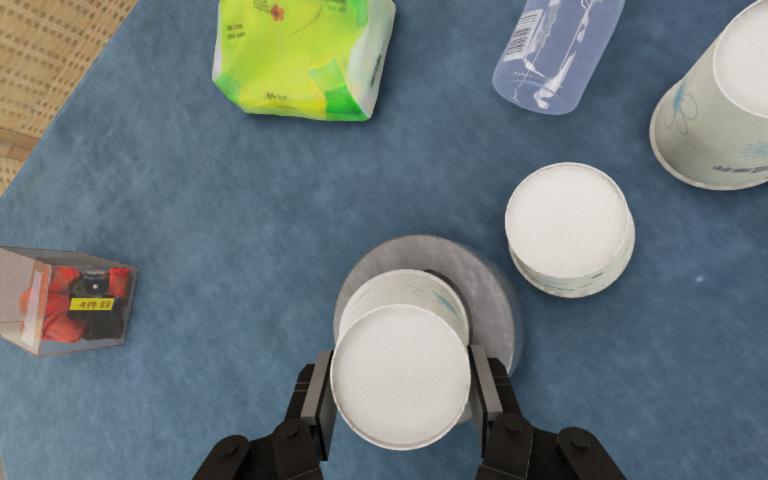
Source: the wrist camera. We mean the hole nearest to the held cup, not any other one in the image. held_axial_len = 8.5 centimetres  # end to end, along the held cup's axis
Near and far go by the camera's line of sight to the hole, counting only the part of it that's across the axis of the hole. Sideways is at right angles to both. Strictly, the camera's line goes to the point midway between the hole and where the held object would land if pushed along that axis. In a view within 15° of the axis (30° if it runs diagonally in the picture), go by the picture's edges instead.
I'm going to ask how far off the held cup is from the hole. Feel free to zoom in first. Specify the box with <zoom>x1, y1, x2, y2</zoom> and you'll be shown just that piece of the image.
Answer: <zoom>230, 130, 580, 480</zoom>
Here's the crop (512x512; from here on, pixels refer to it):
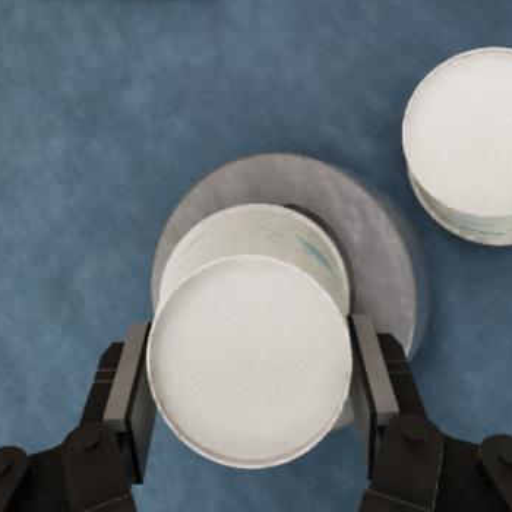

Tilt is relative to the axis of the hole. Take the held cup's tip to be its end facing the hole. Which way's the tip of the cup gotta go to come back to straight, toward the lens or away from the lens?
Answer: Toward

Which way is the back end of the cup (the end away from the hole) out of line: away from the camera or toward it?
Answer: Toward it

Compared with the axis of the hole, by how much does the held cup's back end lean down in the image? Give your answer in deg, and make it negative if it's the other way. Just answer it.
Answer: 9

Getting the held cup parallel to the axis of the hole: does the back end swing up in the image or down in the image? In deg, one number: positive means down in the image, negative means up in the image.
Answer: -9

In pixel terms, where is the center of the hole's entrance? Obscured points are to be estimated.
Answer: [270, 292]

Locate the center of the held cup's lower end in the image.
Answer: [256, 300]

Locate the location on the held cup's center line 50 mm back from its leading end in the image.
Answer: [254, 329]

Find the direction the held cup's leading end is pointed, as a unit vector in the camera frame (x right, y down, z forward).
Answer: [0.06, 0.05, 1.00]

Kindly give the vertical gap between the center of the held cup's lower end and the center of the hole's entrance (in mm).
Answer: 18 mm

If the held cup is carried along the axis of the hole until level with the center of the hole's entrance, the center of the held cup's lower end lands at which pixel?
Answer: [272, 295]

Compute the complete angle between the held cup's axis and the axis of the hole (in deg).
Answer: 22°
